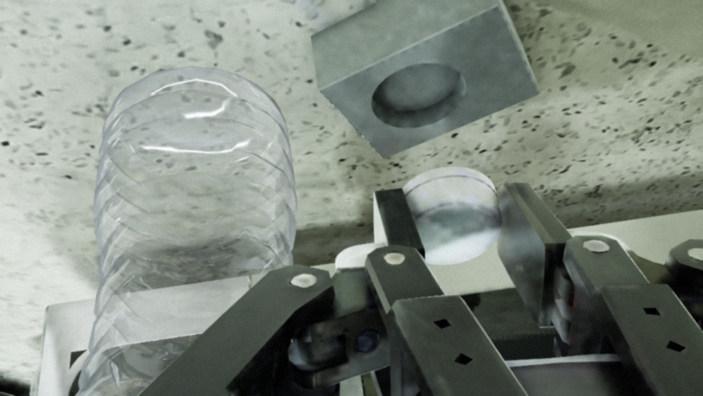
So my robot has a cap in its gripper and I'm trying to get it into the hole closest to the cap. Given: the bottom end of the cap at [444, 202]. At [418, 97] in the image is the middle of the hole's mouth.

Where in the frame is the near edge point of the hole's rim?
[410, 65]
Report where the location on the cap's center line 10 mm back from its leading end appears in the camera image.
[451, 230]
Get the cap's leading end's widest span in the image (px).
103 px
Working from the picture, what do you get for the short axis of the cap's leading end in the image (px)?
68 px
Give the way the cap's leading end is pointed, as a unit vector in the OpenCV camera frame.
[-0.08, -0.73, 0.68]
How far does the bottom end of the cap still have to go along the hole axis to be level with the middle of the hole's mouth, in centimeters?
3.58 cm
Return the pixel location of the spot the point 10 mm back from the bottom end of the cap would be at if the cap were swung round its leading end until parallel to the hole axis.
[452, 234]
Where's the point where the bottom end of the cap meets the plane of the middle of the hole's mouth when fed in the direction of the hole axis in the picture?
[420, 101]
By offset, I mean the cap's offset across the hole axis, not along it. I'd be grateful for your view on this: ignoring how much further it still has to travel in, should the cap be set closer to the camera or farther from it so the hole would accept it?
closer
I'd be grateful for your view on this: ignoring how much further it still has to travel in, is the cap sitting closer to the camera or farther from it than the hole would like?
farther
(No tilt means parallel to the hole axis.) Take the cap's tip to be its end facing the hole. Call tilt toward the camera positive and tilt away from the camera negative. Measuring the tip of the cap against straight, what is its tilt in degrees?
-12°
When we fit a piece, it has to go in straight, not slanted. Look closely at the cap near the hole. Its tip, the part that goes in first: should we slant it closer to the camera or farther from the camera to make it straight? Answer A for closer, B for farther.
A
